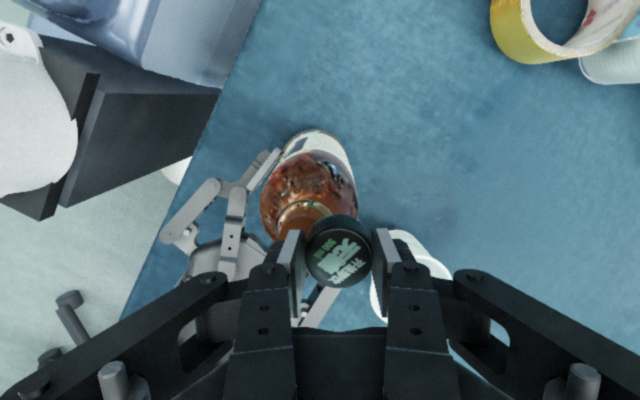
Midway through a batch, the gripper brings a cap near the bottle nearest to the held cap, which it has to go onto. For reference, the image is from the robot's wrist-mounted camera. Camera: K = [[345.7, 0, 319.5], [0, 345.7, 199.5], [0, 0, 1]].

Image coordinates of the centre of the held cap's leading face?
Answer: (338, 243)
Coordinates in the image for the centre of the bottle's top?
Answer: (303, 240)
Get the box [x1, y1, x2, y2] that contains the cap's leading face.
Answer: [306, 213, 369, 272]
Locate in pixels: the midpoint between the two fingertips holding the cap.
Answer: (338, 254)
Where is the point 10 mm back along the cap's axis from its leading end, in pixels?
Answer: (338, 252)
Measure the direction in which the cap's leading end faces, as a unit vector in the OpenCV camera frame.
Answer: [0.05, -0.29, 0.96]
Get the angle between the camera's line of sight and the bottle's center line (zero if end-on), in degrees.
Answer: 24
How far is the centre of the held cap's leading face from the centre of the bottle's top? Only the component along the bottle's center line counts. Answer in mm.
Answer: 3.7 mm
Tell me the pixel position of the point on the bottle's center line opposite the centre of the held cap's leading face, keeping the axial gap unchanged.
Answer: (303, 243)
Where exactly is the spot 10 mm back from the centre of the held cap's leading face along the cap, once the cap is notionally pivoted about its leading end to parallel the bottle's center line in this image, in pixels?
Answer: (338, 252)
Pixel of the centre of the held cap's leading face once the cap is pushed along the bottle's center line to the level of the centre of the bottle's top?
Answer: (338, 240)
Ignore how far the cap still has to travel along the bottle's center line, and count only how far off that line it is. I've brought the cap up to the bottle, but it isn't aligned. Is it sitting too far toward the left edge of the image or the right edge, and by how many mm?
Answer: The right edge, 16.8 mm
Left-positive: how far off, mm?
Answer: -16.8 mm
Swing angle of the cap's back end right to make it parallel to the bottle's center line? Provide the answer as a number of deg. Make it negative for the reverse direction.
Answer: 0
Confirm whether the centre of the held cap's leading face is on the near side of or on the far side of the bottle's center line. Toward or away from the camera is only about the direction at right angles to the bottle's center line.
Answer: near side
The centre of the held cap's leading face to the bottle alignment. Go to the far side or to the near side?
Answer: far side
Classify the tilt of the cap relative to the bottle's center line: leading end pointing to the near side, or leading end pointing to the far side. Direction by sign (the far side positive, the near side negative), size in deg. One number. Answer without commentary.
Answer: 0
